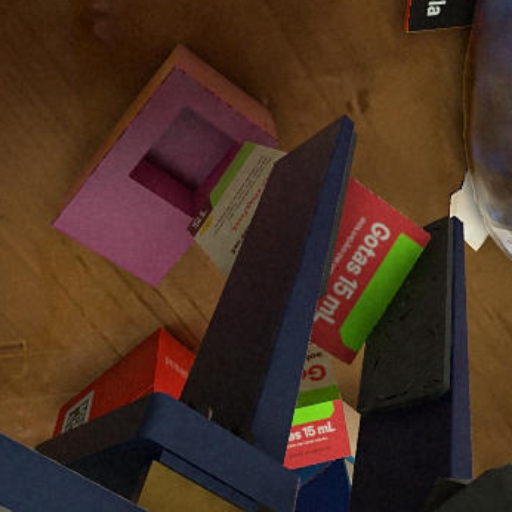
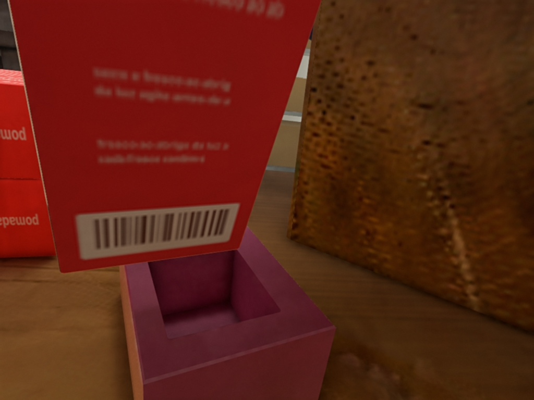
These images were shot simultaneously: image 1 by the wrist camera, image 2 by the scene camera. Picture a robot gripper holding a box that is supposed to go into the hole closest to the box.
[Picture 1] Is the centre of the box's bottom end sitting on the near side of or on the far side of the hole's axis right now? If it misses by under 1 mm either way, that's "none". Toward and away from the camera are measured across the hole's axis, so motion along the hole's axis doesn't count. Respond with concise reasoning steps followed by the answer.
Picture 1: leading end at [251, 208], hole at [188, 163]
Picture 2: leading end at [145, 194], hole at [208, 282]
Let g be the gap along the axis, d the offset away from picture 1's camera, and s the offset to the right in picture 1
s ≈ 23.9 mm
In picture 1 it looks 15.3 mm out along the axis: 0.38 g + 0.92 d - 0.1 s = 15.3
In picture 2 it looks 19.4 mm out along the axis: 0.81 g + 0.31 d - 0.51 s = 19.4
Solving: g = 37.6 mm, d = 3.7 mm
=> far side

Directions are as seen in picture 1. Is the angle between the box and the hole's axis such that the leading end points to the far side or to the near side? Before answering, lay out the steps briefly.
Leading end at [251, 208]
50 mm back along its center line: [294, 236]
If it were straight, that would be at [262, 281]
The difference has a component of 37.7 px to the near side
At about 2.87 px/mm, that's 37.7 / 2.87 = 13.1 mm
Its back end leans asin(13.1 / 50) = 15° that way, so its leading end points to the far side
=> far side

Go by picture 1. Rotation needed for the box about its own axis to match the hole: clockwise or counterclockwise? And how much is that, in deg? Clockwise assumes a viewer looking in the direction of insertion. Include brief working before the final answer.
Across its leading end, its midline runs from [222, 252] to [280, 164]
Matched to the hole, that would run from [221, 251] to [281, 165]
So it's rolled about 1° counterclockwise
=> 1° clockwise

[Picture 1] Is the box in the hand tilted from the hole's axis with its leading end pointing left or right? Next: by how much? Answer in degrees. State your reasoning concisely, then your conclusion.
Leading end at [251, 208]
50 mm back along its center line: [294, 236]
If it were straight, that would be at [262, 281]
The difference has a component of 33.9 px right
At about 3.29 px/mm, that's 33.9 / 3.29 = 10.3 mm
Its back end leans asin(10.3 / 50) = 12° that way, so its leading end points left
=> 12° left
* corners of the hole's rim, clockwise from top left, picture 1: [184, 104], [249, 150], [192, 218], [127, 176]
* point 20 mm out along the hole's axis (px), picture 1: [187, 182]
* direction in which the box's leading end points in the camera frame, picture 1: [-0.32, -0.10, 0.94]
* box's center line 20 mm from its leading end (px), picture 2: [150, 116]
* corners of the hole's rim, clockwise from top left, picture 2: [146, 258], [235, 246], [282, 311], [168, 339]
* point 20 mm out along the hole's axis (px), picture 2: [212, 229]
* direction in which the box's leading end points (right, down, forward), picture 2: [-0.27, 0.74, 0.61]
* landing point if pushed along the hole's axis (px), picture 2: [147, 322]
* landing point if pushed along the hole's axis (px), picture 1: [245, 169]
